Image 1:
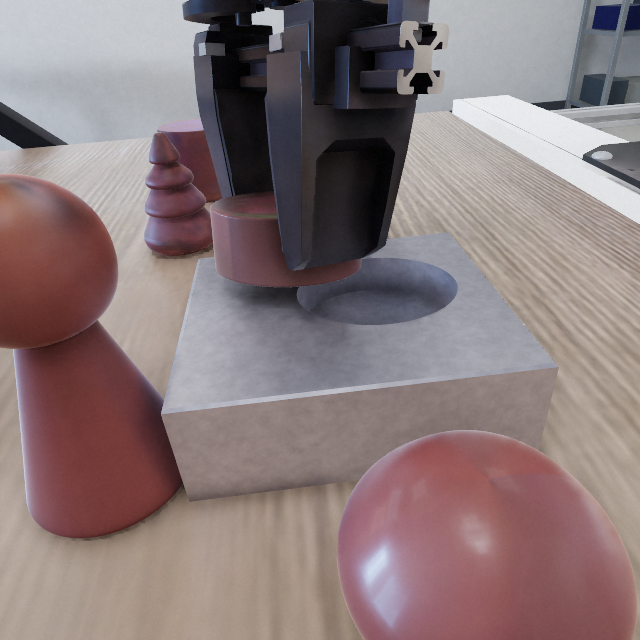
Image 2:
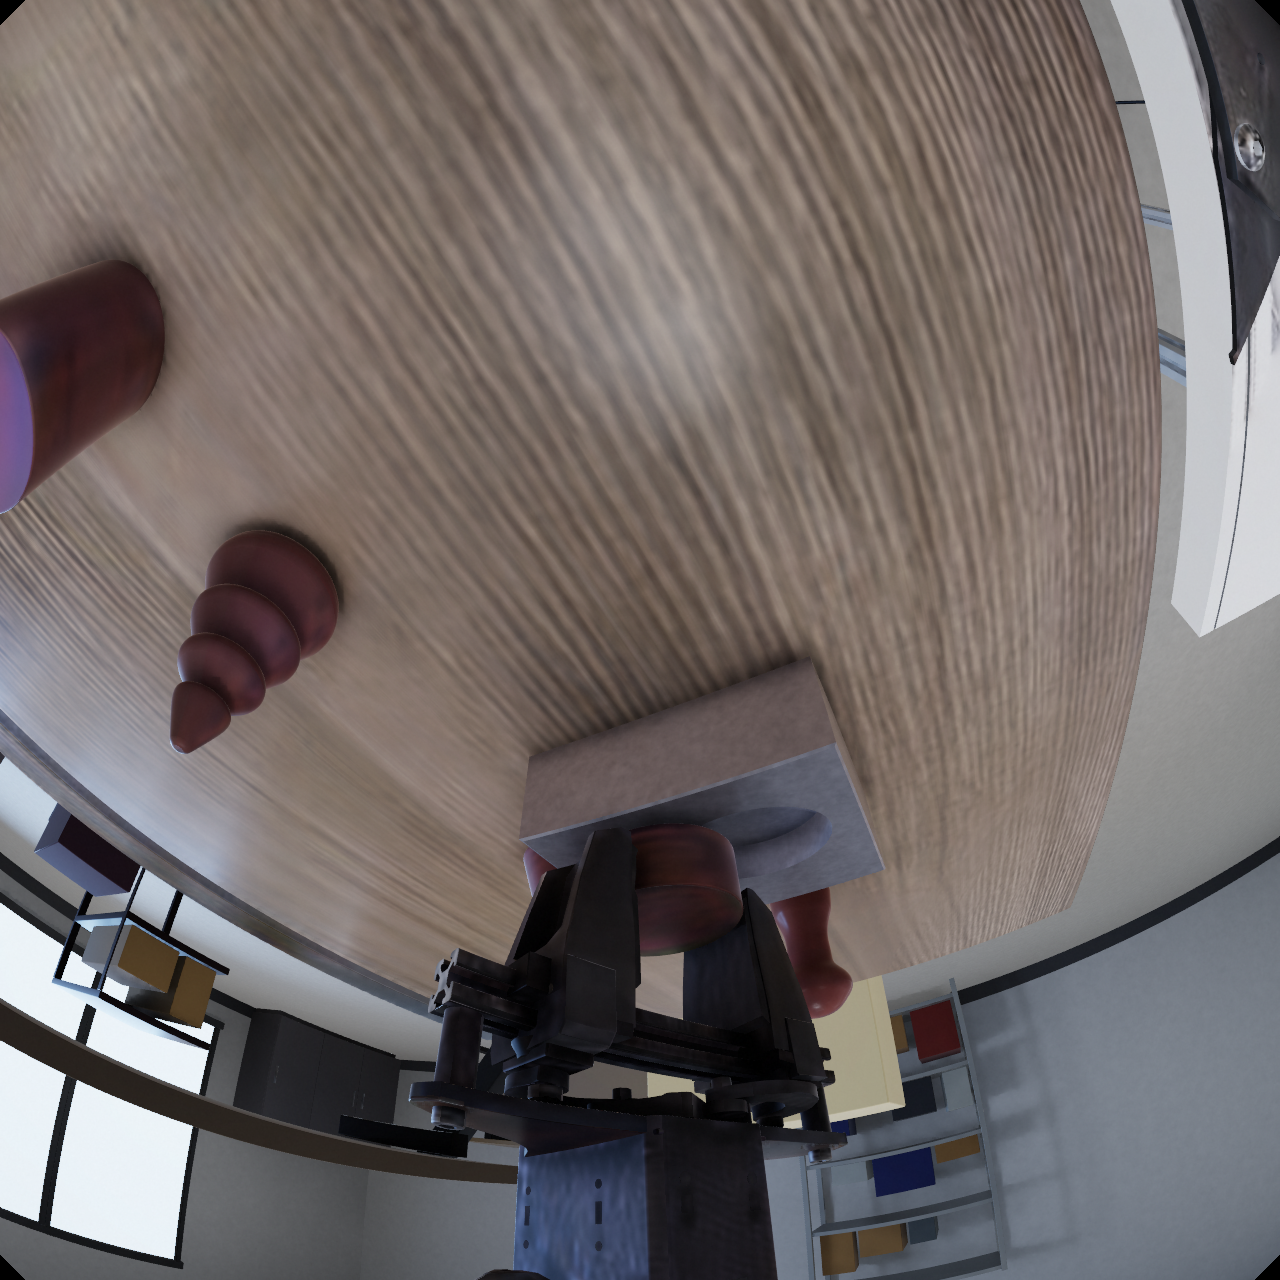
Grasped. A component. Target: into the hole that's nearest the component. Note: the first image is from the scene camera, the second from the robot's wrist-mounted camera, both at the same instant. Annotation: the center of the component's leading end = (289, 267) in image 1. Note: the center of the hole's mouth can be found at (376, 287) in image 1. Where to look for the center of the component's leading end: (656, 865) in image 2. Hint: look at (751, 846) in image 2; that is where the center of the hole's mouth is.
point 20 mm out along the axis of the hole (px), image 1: (375, 217)
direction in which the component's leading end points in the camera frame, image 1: [0.01, 0.90, 0.43]
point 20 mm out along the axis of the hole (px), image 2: (761, 915)
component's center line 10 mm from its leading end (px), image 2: (657, 897)
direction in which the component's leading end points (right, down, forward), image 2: [-0.02, -0.55, 0.84]
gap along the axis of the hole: 3.8 mm
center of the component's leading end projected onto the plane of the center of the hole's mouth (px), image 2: (655, 852)
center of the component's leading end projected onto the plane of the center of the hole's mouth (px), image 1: (290, 278)
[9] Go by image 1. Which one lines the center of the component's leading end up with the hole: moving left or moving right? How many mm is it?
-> 23.7 mm right
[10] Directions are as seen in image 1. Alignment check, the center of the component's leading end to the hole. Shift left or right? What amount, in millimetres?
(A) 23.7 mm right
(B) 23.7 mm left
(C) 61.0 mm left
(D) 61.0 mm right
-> A
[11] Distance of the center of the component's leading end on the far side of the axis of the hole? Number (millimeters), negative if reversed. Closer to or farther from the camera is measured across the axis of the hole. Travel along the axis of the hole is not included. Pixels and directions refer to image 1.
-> 8.3
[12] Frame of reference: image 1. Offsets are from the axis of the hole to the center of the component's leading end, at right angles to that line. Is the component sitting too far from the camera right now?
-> Yes
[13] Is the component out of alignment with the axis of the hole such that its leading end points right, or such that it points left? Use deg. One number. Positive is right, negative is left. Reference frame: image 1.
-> -3
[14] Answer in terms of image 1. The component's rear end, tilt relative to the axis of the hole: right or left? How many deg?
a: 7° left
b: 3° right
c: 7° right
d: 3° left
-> b
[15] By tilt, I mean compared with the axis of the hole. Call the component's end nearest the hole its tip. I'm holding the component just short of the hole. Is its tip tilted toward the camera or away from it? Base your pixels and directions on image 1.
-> Toward the camera.
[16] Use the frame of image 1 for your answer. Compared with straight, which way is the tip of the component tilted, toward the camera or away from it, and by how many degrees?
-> Toward the camera, 7°
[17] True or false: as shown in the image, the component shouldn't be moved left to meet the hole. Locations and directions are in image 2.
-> True
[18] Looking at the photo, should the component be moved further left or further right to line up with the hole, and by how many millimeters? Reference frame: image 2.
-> Further right, 25.1 mm
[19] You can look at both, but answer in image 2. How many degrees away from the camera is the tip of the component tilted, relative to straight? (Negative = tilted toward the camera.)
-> 8°
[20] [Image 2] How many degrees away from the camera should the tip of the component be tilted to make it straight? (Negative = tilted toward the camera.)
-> -8°
